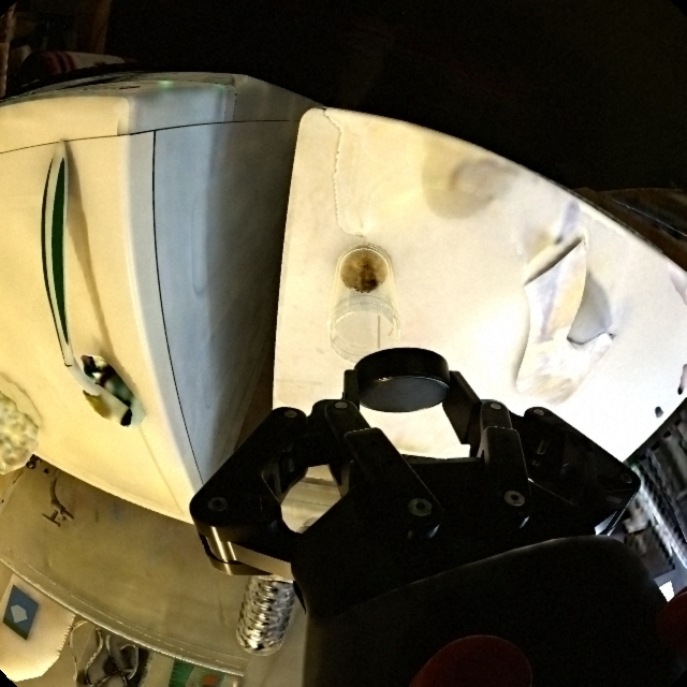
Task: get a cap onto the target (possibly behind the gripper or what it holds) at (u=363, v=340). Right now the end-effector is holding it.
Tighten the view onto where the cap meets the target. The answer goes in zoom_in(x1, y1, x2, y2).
zoom_in(260, 220, 500, 460)
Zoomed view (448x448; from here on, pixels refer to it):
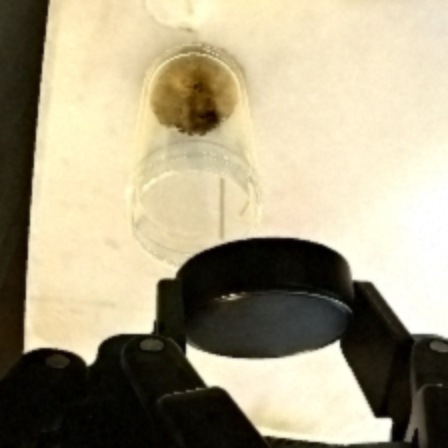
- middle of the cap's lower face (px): (263, 282)
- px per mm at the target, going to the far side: 2.4
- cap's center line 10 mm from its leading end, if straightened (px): (265, 307)
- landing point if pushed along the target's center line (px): (256, 213)
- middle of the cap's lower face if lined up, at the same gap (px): (191, 292)
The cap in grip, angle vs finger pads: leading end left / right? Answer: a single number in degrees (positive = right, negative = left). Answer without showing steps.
0
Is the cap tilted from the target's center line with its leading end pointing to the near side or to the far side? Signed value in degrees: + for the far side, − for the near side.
-20
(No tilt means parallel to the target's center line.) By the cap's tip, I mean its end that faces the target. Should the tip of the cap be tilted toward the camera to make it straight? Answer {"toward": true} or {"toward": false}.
{"toward": false}
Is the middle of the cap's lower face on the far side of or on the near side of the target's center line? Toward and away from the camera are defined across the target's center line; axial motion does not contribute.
near side
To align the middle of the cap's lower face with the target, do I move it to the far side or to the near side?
far side
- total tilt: 20°
